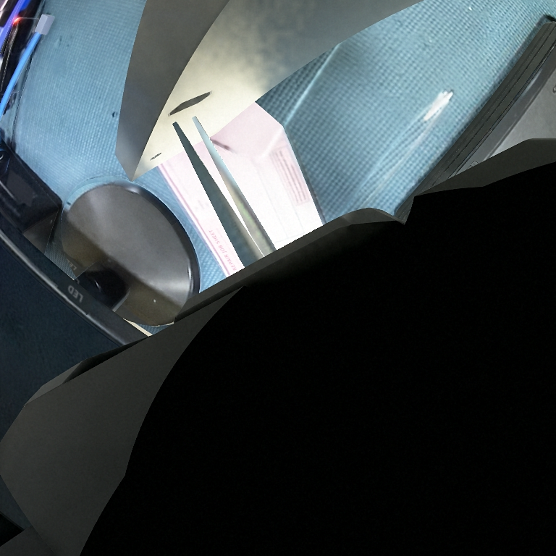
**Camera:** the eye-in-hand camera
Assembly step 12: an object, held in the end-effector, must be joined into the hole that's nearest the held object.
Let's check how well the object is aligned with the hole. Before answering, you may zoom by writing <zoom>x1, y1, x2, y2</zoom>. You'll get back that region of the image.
<zoom>80, 40, 240, 200</zoom>
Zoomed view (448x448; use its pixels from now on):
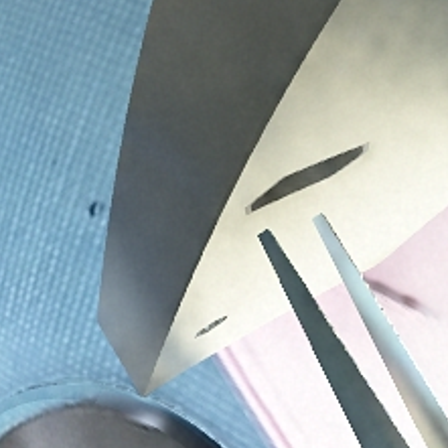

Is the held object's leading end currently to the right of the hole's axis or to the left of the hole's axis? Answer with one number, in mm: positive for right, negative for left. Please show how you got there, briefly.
Leading end at (290, 223), hole at (307, 177)
Gap along the axis ≈ 4.2 mm
Pushed straight in, it lands at (274, 196)
Its miss has a component of 38.4 px left
Scale that way ≈ 8.28 px/mm
Offset = 38.4 / 8.28 = 4.6 mm
Final answer: -4.6

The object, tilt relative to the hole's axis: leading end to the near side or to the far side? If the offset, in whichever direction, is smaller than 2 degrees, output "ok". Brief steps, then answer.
If it were straight, the object would be seen about 78° from end-on
It's seen about 63° from end-on
Its back end leans 78 - 63 = 15° to the near side, so its leading end points to the far side
Final answer: far side

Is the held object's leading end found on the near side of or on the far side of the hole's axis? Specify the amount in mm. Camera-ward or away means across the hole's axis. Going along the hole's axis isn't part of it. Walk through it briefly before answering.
Leading end at (290, 223), hole at (307, 177)
Gap along the axis ≈ 4.2 mm
Pushed straight in, it lands at (274, 196)
Its miss has a component of 0.1 px to the near side
Scale that way ≈ 1.92 px/mm
Offset = 0.1 / 1.92 = 0.1 mm
Final answer: near side, 0.1 mm
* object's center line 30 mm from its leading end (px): (406, 423)
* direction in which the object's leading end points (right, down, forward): [-0.49, -0.85, -0.17]
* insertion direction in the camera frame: [-0.46, -0.79, -0.41]
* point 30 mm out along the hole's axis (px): (425, 378)
